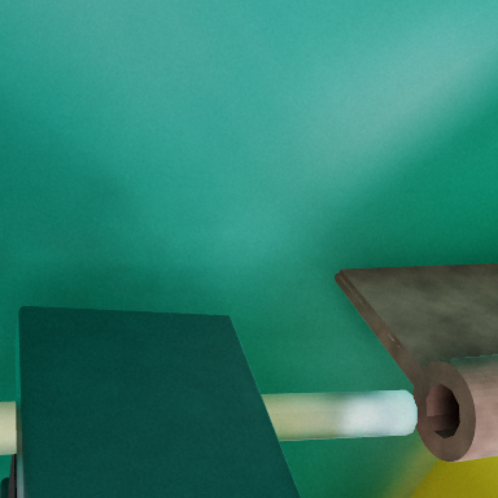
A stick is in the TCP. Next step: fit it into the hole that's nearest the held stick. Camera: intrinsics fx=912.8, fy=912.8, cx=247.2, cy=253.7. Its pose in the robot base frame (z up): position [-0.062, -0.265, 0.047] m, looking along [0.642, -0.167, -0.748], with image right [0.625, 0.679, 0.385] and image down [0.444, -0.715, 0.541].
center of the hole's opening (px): (442, 411)
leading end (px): (405, 412)
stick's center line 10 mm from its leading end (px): (330, 415)
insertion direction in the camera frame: [0.90, -0.03, 0.44]
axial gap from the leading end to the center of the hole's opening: 1.6 mm

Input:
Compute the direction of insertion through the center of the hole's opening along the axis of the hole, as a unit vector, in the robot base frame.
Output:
[0.83, 0.55, 0.00]

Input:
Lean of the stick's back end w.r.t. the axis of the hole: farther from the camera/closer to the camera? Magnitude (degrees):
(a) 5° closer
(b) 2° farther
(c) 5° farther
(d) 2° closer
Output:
c

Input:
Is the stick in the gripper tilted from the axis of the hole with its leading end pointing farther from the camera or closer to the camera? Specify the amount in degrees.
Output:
closer, 5°

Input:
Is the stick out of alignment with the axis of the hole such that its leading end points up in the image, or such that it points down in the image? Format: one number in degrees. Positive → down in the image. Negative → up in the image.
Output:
4

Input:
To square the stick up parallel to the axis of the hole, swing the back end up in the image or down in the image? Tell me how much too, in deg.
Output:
down, 4°

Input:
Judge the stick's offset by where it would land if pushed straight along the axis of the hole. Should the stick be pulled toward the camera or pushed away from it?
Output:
pulled

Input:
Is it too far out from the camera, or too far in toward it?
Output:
Too far out from the camera, 5.0 mm.
